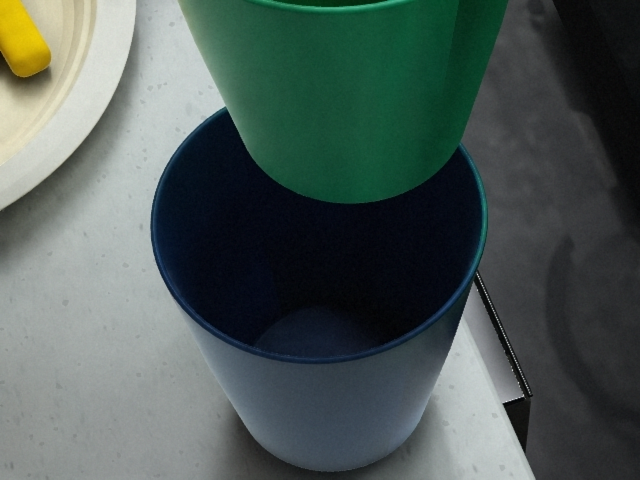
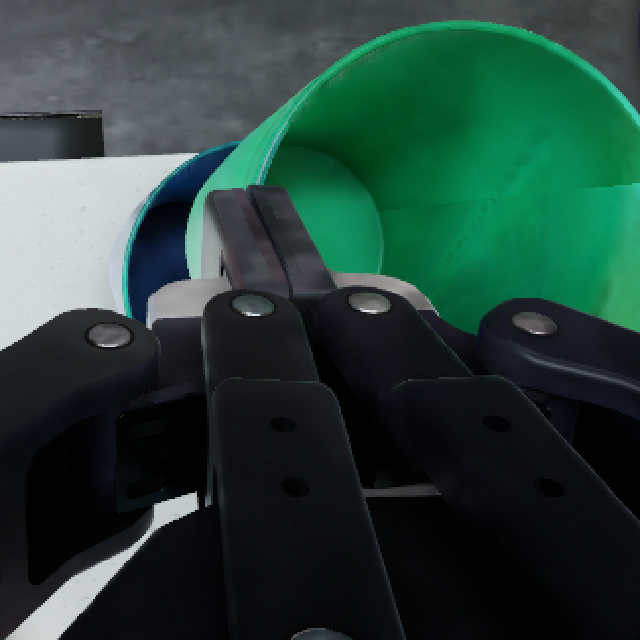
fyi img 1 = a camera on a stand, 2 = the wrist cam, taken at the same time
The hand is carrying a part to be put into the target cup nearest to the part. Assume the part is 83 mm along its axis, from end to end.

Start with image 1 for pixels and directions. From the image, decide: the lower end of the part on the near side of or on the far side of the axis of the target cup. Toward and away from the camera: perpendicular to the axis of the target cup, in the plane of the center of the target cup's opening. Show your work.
Image 1: leading end at (352, 109), target cup at (318, 214)
Image 2: leading end at (286, 244), target cup at (262, 281)
Let g be the gap along the axis, d the offset away from image 1's camera, and s the offset to the right in image 1
s ≈ 9.3 mm
In image 1 it looks 22.8 mm out along the axis: 0.55 g + 0.84 d - 0.01 s = 22.8
In image 2 it looks 4.5 mm out along the axis: 0.35 g - 0.93 d + 0.07 s = 4.5
Solving: g = 30.4 mm, d = 7.3 mm
Final answer: far side
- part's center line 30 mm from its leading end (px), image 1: (347, 24)
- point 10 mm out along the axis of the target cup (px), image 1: (316, 190)
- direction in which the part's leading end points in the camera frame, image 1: [0.05, 0.54, 0.84]
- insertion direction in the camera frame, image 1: [0.04, 0.54, 0.84]
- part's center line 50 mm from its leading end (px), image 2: (380, 250)
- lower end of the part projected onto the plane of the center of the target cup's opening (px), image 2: (244, 242)
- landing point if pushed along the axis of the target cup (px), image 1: (356, 185)
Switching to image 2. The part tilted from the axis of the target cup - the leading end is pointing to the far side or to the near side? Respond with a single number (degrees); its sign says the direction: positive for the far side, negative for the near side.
0
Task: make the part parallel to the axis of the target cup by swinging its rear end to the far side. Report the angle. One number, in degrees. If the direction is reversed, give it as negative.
0
